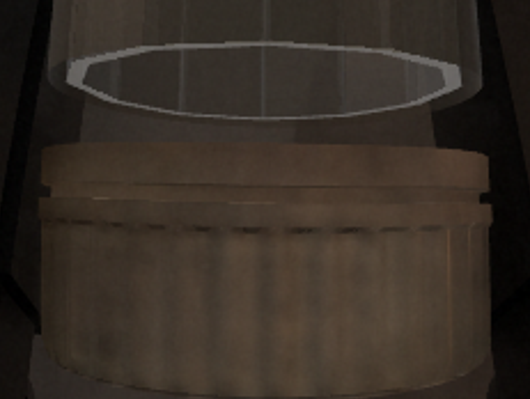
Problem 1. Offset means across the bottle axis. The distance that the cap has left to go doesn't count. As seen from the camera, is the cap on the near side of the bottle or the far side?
far

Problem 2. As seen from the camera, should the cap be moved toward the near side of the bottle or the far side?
near

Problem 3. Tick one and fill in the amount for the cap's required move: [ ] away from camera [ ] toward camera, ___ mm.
Toward camera, 5.1 mm
